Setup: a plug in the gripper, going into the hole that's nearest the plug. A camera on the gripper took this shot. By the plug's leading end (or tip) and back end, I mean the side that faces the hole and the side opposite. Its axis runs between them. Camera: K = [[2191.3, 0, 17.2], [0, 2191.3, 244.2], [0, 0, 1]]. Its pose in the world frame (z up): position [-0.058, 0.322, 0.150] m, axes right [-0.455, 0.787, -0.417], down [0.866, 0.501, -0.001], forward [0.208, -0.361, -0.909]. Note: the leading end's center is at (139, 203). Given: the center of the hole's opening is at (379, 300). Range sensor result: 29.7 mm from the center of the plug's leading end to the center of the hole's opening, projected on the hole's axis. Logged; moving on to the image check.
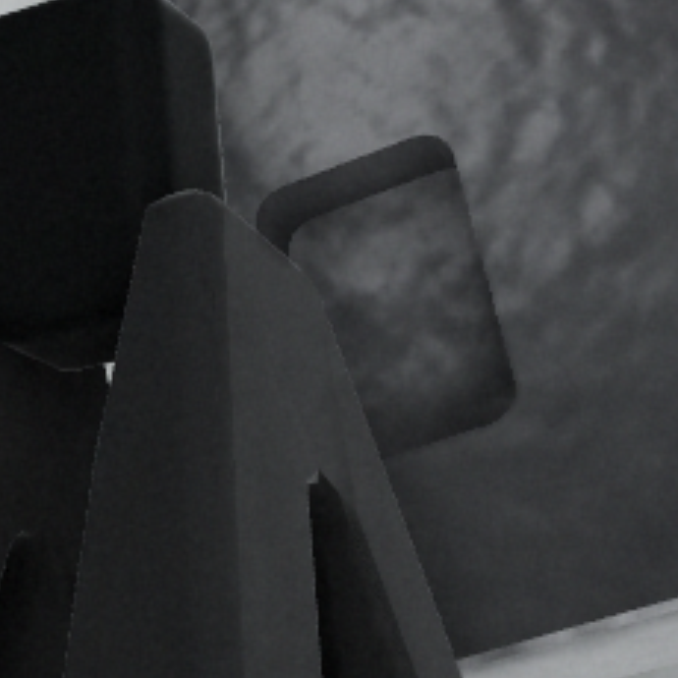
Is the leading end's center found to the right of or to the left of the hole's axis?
Left

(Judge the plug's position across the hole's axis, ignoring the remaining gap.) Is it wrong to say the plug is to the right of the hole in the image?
Yes

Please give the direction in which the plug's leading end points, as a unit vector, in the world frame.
[0.18, 0.24, -0.95]

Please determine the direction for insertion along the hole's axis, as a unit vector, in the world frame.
[0.25, 0.26, -0.93]

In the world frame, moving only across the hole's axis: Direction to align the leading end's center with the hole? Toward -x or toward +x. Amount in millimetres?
5.3 mm -x

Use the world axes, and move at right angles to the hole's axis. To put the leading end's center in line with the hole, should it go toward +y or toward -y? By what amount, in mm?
0.4 mm +y

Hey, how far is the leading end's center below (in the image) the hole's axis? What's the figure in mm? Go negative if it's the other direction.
4.0

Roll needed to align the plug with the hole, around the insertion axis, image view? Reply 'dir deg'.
ccw 8

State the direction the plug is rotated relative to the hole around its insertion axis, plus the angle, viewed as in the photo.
clockwise, 8°

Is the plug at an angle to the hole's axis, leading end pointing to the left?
No
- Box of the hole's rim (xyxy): [249, 124, 523, 482]
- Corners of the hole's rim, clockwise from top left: (249, 198), (445, 124), (523, 413), (311, 482)
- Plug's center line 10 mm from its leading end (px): (52, 148)
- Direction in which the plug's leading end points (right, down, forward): [0.51, 0.28, 0.82]
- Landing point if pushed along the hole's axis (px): (331, 365)
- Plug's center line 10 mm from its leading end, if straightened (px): (57, 134)
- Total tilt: 5 deg
